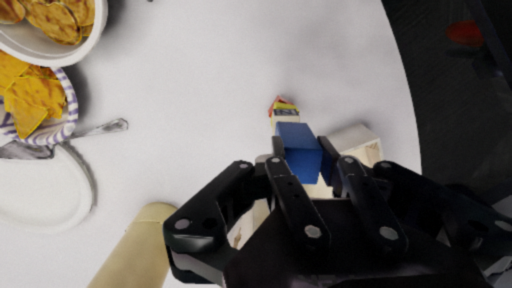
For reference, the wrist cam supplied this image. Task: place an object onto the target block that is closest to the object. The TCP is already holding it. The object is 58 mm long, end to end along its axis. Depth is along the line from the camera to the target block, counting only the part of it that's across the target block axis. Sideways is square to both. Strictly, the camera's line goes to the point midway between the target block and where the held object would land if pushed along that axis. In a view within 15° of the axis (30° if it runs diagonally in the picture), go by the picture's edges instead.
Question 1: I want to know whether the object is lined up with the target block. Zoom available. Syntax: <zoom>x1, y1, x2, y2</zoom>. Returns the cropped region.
<zoom>240, 80, 340, 180</zoom>
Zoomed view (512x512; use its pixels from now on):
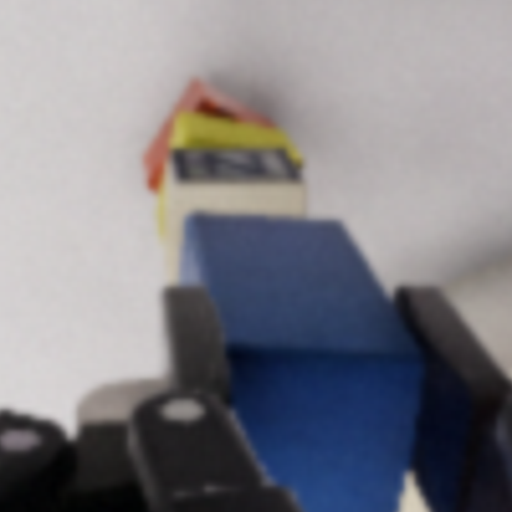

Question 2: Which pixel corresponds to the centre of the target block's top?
[238, 243]

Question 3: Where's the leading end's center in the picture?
[254, 288]

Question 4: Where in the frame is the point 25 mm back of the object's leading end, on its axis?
[274, 345]

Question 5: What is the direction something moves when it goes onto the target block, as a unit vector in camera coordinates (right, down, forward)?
[0.01, -0.41, 0.91]

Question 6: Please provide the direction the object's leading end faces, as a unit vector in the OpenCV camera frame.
[0.01, -0.41, 0.91]

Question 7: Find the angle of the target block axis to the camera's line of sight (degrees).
21

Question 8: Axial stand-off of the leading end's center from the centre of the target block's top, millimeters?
Unclear from this far: about 36 to 63 mm. A closer look would settle it.

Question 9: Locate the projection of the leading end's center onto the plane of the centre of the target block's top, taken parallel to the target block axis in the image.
[226, 208]

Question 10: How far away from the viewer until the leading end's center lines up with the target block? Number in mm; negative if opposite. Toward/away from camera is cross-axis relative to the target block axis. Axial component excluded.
9

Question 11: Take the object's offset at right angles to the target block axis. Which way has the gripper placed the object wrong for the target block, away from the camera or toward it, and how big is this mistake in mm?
Toward the camera, 9 mm.

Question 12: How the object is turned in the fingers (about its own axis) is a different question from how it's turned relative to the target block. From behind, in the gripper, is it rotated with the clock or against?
with
